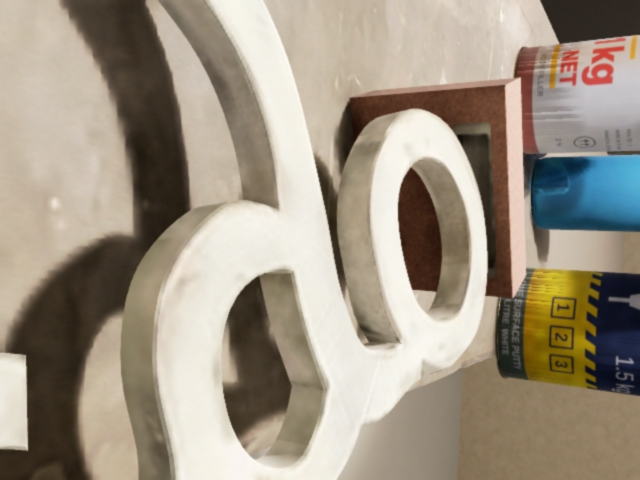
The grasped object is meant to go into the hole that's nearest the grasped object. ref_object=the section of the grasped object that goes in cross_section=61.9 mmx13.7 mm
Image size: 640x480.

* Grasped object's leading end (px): (465, 193)
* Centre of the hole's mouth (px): (475, 203)
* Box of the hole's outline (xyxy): [455, 133, 494, 268]
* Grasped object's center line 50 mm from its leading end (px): (414, 238)
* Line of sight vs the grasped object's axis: 30.6°
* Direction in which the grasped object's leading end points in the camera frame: [0.56, -0.40, 0.72]
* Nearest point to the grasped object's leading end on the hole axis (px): (471, 206)
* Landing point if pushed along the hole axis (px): (469, 189)
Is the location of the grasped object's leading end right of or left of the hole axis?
Left
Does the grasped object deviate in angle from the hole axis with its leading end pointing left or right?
Right
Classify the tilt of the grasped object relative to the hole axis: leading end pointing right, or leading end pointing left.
Right
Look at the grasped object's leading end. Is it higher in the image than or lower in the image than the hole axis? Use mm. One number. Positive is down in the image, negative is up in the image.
-5.8
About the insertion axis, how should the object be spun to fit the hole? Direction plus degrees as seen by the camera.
CW 9.6°
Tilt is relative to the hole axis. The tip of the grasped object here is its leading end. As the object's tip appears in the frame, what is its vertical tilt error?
Tip tilted up
